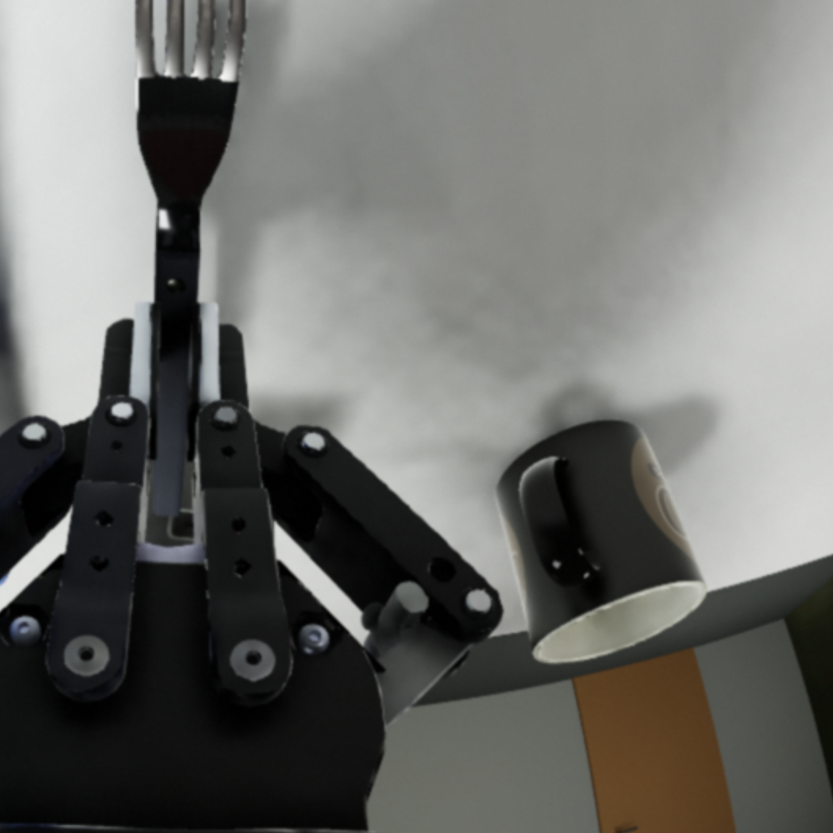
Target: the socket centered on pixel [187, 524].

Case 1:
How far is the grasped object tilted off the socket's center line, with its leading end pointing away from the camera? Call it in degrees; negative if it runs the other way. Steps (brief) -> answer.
If it were straight, the grasped object would be seen about 31° from end-on
It's seen about 35° from end-on
Its back end leans 35 - 31 = 4° further from the camera, so its leading end points nearer to the camera
Answer: -4
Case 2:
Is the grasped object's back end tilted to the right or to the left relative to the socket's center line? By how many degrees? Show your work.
Leading end at [167, 507]
50 mm back along its center line: [171, 414]
If it were straight, that would be at [171, 422]
The difference has a component of 1.0 px to the left
At about 3.27 px/mm, that's 1.0 / 3.27 = 0.3 mm
Its back end leans asin(0.3 / 50) = 0° that way
Answer: 0°
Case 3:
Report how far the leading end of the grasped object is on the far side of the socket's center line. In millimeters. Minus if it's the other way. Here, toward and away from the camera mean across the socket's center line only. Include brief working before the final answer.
Leading end at [167, 507], socket at [187, 524]
Gap along the axis ≈ 9.4 mm
Pushed straight in, it lands at [166, 520]
Its miss has a component of 3.0 px further from the camera
Scale that way ≈ 2.31 px/mm
Offset = 3.0 / 2.31 = 1.3 mm
Answer: 1.3
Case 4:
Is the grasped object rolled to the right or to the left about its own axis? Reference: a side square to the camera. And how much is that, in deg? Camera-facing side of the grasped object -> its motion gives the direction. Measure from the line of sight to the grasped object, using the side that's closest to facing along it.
3° left
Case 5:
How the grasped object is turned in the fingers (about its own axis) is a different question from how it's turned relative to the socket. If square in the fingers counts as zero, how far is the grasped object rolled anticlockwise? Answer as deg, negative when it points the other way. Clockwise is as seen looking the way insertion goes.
-3
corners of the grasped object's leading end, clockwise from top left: [154, 496], [181, 499], [179, 518], [152, 515]
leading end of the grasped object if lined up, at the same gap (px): [188, 512]
